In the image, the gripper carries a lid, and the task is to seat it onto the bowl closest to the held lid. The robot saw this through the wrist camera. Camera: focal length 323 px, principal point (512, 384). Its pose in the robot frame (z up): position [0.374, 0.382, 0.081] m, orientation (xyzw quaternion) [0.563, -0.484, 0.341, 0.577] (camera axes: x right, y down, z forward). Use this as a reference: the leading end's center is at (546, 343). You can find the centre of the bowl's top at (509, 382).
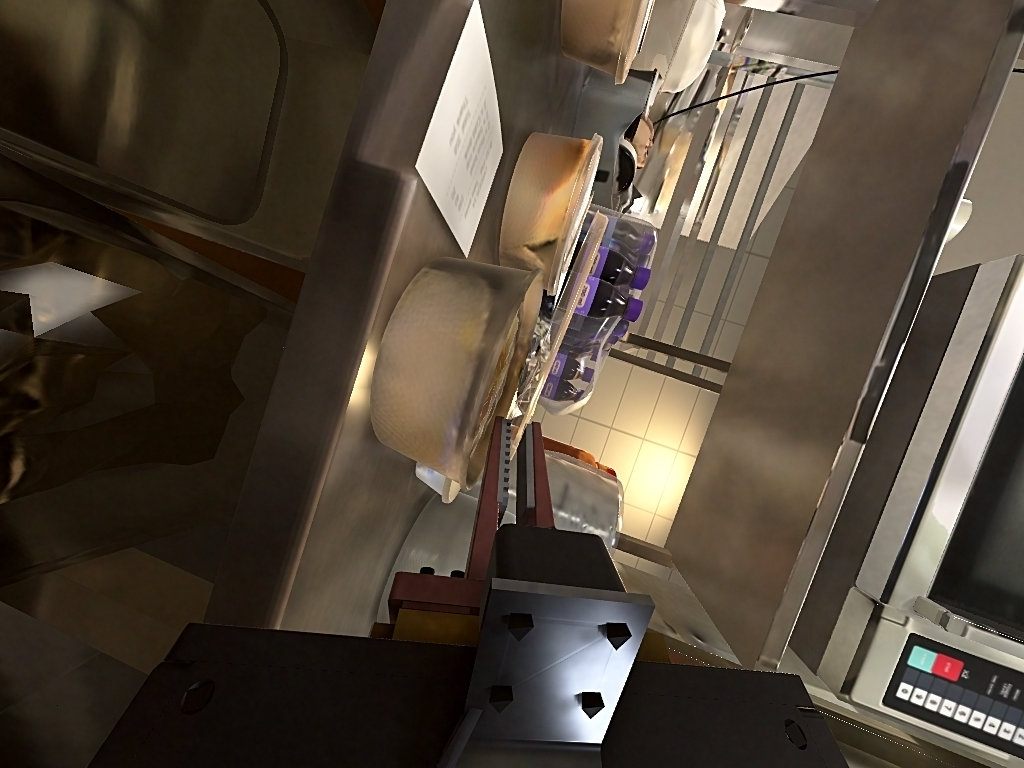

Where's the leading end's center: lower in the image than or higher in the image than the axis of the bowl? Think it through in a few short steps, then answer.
Leading end at (546, 343), bowl at (509, 382)
Gap along the axis ≈ 15.5 mm
Pushed straight on, it lands at (522, 335)
Its miss has a component of 48.8 px up in the image
Scale that way ≈ 1.58 px/mm
Offset = 48.8 / 1.58 = 30.9 mm
Answer: higher

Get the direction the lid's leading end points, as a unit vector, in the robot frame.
[0.06, 0.02, -1.00]

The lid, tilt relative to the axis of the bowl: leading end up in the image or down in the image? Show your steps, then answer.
Leading end at (546, 343)
10 mm back along its center line: (562, 349)
If it were straight, that would be at (562, 348)
The difference has a component of 1.0 px down in the image
At about 1.66 px/mm, that's 1.0 / 1.66 = 0.6 mm
Its rear end leans asin(0.6 / 10) = 3° that way, so its leading end points up in the image
Answer: up

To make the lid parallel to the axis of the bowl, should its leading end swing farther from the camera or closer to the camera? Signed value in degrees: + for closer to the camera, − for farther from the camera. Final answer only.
-1

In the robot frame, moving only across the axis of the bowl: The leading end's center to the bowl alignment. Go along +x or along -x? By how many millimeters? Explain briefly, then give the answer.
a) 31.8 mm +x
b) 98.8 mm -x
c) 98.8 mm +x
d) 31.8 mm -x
Move down in the image ≈ 30.8 mm, along [-1.00, 0.10, 0.00]
Move farther from the camera ≈ 10.2 mm, along [-0.10, -1.00, 0.00]
x: 30.8 × -1.0 + 10.2 × -0.1 = -31.8 mm
Answer: d

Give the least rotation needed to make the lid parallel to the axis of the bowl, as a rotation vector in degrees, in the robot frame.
[-1, 3, 0]

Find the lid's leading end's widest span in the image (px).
269

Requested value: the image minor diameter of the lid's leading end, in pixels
7

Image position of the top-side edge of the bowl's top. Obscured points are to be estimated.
(544, 274)

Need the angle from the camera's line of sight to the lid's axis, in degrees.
89

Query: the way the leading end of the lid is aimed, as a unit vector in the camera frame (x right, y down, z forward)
[-0.93, -0.37, 0.08]

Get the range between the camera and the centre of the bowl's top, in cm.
21.1 cm
